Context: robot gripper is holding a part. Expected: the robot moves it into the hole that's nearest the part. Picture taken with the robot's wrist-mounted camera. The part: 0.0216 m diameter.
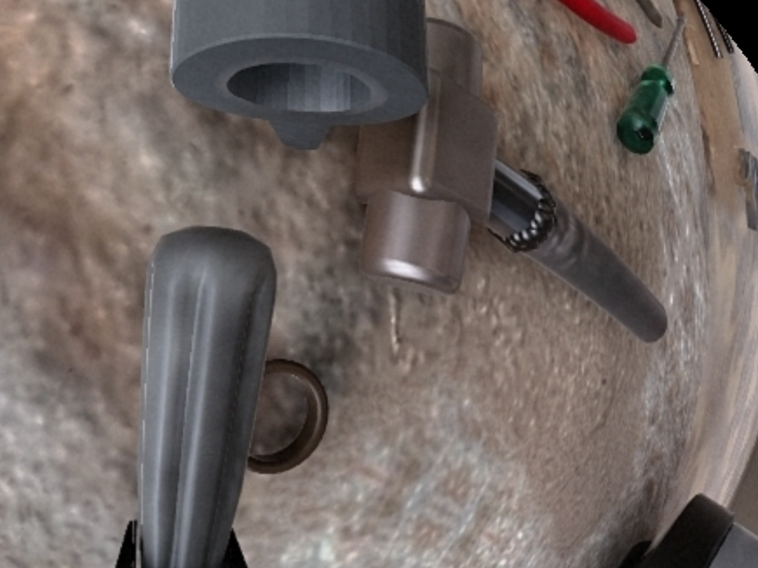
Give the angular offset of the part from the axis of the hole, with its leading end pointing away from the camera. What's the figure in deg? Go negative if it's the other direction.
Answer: 2.6
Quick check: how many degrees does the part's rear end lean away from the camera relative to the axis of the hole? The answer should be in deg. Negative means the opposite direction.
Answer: -2.6
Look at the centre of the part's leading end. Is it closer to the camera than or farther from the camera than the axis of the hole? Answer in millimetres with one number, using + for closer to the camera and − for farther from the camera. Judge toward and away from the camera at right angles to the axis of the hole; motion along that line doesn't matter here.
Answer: 5.8
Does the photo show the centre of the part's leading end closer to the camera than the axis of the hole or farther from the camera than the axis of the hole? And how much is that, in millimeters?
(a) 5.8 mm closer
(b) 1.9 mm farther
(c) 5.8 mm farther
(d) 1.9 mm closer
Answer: a
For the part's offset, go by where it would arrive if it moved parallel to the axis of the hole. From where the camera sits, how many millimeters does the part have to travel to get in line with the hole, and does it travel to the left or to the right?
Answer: 12.9 mm, to the right
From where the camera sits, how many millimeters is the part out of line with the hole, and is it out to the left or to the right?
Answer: 12.9 mm, to the left
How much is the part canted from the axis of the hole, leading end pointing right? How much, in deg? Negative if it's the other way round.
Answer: 3.0
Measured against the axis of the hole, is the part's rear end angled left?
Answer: Yes
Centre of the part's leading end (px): (217, 229)
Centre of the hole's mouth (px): (299, 90)
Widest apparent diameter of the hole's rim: 147 px
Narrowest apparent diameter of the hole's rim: 47 px
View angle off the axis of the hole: 69.2 degrees
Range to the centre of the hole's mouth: 9.2 cm
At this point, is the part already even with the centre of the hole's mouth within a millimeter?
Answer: No
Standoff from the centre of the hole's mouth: 27.9 mm
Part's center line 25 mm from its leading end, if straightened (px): (209, 375)
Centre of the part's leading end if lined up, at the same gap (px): (293, 237)
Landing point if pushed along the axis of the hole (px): (223, 74)
